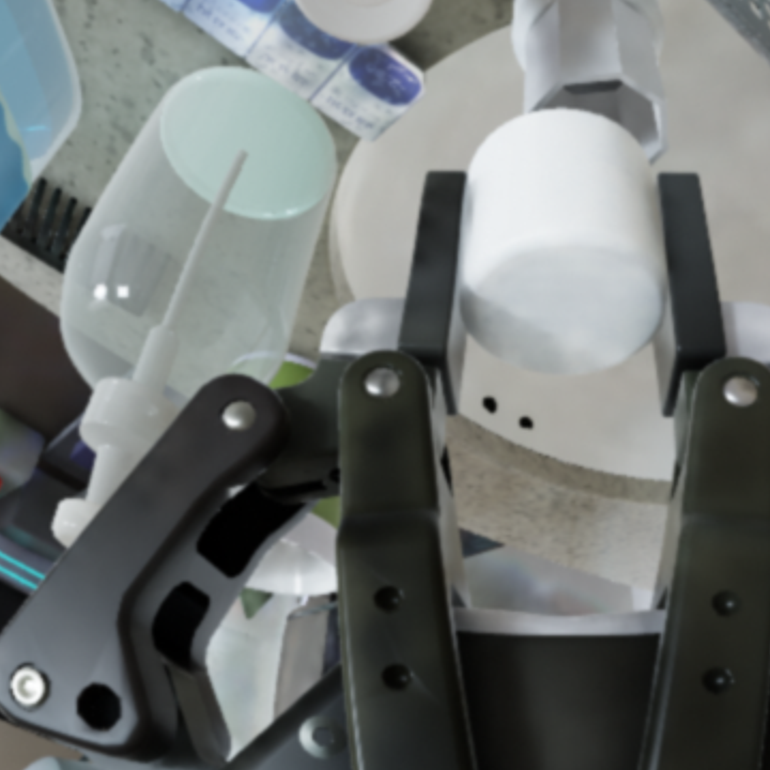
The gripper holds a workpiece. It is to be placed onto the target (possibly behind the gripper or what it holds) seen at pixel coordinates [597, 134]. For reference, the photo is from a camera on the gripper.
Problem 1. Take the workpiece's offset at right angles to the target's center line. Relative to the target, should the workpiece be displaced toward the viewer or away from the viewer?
Toward the viewer

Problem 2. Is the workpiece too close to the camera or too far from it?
Too far

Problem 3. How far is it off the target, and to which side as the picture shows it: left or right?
7.5 mm to the left

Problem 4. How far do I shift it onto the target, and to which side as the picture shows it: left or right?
7.5 mm to the right

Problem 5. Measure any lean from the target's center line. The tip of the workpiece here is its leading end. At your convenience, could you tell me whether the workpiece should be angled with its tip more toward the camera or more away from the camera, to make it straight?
Toward

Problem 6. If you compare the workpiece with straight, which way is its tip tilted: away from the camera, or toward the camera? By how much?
Away from the camera, 3 degrees
